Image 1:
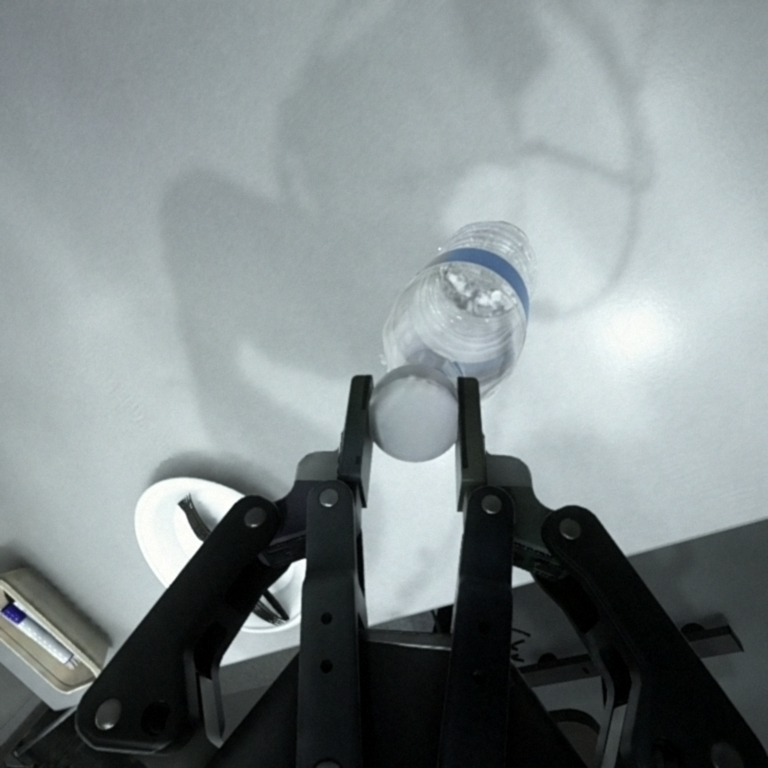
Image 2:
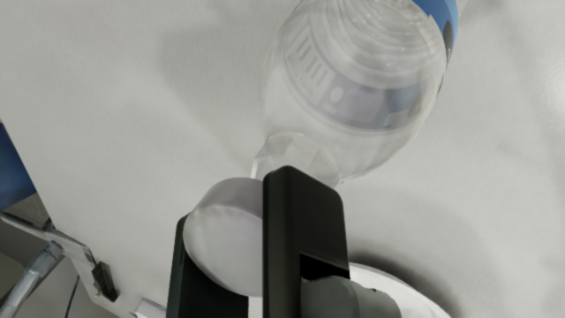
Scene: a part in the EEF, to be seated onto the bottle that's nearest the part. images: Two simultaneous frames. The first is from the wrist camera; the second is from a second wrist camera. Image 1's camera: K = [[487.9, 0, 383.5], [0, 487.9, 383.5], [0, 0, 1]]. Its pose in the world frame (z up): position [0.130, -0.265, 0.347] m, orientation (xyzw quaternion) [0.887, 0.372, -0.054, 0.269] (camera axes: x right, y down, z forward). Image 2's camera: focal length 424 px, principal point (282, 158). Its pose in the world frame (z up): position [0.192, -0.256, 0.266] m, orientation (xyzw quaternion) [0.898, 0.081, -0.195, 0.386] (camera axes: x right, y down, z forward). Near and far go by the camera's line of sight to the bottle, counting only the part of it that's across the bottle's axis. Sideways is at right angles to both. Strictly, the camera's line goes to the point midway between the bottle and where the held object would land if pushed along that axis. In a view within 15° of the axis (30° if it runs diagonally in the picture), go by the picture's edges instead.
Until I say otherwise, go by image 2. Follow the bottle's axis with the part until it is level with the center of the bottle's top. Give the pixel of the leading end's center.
(281, 179)
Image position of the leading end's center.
(255, 222)
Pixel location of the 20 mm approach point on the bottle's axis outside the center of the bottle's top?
(255, 241)
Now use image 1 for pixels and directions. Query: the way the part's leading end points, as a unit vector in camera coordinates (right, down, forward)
[0.09, -0.37, 0.92]
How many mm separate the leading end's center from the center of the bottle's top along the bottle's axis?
16 mm
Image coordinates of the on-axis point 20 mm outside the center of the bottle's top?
(412, 418)
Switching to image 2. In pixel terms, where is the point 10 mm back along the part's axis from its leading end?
(240, 249)
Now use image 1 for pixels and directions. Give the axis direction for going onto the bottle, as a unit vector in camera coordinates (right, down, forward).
[0.30, -0.44, 0.85]
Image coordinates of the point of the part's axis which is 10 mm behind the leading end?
(413, 419)
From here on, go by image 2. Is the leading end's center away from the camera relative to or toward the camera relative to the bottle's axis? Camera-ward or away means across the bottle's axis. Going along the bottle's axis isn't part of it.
Toward
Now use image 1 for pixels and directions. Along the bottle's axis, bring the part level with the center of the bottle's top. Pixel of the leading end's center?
(425, 384)
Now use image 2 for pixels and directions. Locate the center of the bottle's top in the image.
(287, 185)
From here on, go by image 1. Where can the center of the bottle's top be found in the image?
(426, 390)
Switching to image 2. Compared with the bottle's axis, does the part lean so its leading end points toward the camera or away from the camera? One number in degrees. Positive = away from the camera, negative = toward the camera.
13.0
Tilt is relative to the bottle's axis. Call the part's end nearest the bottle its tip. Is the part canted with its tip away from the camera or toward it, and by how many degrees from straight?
Tip away from the camera, 13.0°
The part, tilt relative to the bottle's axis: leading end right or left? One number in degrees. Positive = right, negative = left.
-1.1
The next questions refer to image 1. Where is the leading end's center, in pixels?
(415, 405)
